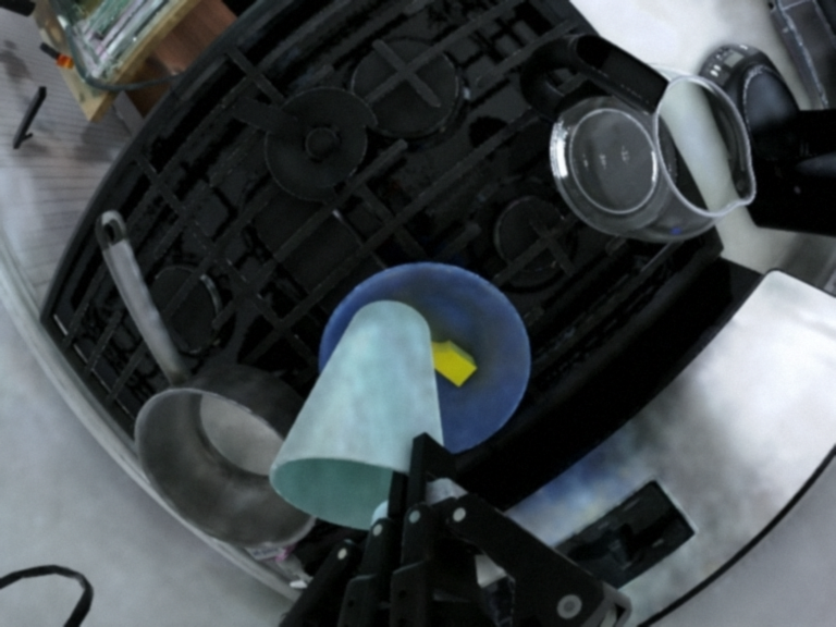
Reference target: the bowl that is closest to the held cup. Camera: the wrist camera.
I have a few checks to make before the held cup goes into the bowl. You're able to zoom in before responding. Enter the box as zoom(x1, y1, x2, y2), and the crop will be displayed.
zoom(70, 0, 560, 490)
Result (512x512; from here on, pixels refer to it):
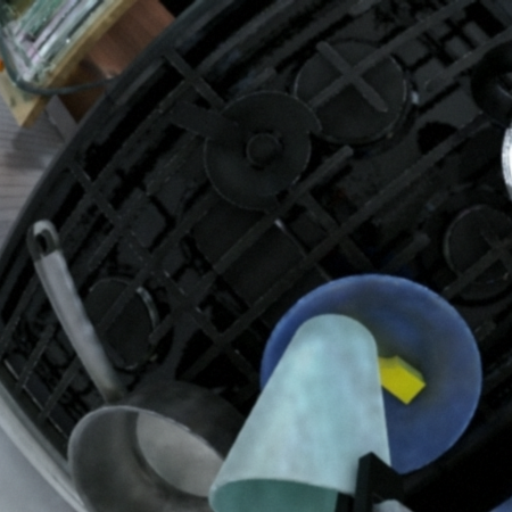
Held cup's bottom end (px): (335, 345)
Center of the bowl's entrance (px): (371, 389)
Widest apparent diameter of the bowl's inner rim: 216 px
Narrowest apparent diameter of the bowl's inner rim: 196 px
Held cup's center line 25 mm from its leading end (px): (330, 371)
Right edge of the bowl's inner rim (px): (478, 386)
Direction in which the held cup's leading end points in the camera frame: [0.08, -0.61, 0.79]
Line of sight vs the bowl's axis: 25°
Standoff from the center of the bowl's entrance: 13.8 mm
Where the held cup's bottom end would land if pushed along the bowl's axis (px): (336, 339)
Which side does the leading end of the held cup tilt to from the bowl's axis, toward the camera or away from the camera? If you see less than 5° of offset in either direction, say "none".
Toward
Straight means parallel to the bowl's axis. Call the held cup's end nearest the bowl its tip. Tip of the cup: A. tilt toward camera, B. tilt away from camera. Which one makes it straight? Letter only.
B
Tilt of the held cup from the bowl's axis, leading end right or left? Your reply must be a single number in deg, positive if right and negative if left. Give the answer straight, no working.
6
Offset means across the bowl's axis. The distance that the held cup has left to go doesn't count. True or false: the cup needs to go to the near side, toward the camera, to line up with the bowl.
False
